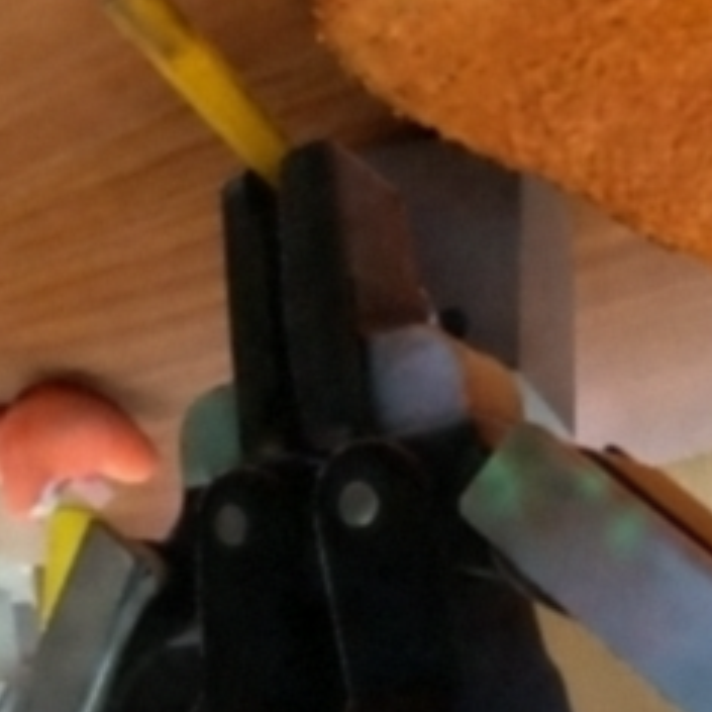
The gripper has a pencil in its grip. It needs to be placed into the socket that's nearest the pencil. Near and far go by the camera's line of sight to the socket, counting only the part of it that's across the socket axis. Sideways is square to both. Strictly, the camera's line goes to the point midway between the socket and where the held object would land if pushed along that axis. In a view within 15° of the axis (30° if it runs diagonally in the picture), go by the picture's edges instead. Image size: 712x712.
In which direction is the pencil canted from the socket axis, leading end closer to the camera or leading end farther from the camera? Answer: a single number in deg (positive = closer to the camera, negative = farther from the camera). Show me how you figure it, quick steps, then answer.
Leading end at (433, 327)
50 mm back along its center line: (235, 113)
If it were straight, that would be at (262, 142)
The difference has a component of 43.7 px farther from the camera
At about 5.2 px/mm, that's 43.7 / 5.2 = 8.4 mm
Its back end leans asin(8.4 / 50) = 10° that way, so its leading end points closer to the camera
=> 10
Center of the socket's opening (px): (449, 326)
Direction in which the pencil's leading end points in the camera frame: [0.49, 0.57, 0.66]
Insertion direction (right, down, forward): [0.40, 0.49, 0.77]
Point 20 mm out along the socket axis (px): (399, 271)
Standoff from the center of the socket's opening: 7.4 mm
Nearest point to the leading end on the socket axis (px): (431, 307)
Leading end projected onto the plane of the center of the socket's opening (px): (450, 346)
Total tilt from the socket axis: 10°
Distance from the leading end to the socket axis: 3.6 mm
